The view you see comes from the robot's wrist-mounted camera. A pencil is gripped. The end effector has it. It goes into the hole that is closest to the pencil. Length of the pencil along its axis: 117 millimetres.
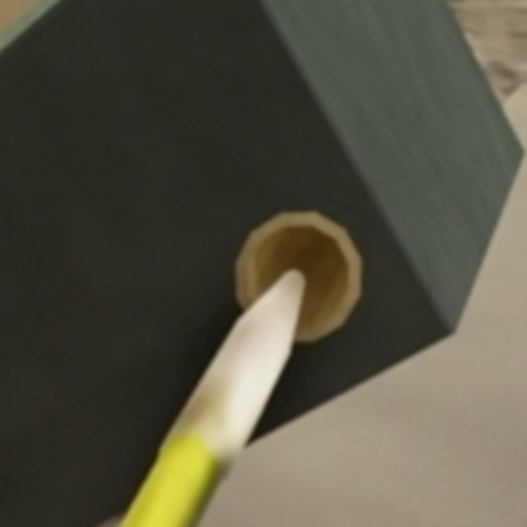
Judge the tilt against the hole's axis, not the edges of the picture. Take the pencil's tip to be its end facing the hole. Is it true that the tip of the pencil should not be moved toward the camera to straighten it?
Yes

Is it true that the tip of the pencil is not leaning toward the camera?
No
